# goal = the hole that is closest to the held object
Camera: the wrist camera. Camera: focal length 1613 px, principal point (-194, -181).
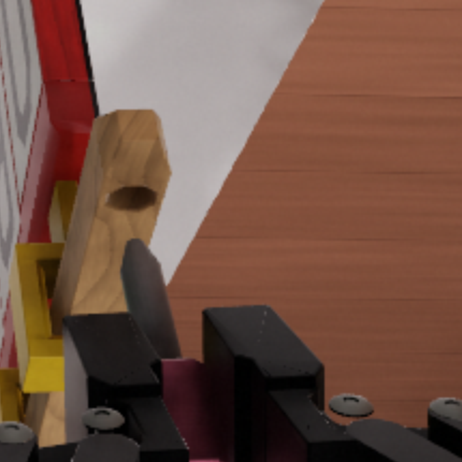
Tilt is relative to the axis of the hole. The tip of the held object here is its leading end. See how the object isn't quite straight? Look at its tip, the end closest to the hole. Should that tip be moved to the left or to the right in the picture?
Right

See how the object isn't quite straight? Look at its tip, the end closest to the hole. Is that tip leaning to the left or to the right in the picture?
Left

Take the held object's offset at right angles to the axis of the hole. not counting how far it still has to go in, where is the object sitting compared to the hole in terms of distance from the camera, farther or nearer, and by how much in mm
nearer, 1 mm

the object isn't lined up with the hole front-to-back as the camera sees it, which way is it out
forward, toward the camera

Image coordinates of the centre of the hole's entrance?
(131, 198)

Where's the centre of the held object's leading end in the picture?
(133, 241)

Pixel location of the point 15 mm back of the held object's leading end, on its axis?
(158, 349)

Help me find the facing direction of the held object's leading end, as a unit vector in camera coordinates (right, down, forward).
[-0.06, -0.71, 0.70]

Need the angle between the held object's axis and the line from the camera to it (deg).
61.4 deg

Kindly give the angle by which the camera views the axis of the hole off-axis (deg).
61.4 deg

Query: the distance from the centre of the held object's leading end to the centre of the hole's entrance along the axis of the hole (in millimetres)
7 mm

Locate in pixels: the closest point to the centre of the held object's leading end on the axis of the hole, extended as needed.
(139, 244)

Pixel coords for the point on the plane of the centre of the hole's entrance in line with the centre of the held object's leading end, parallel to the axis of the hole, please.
(125, 195)

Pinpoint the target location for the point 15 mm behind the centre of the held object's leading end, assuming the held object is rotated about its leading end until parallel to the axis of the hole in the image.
(153, 351)

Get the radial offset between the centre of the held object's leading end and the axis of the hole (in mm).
1 mm
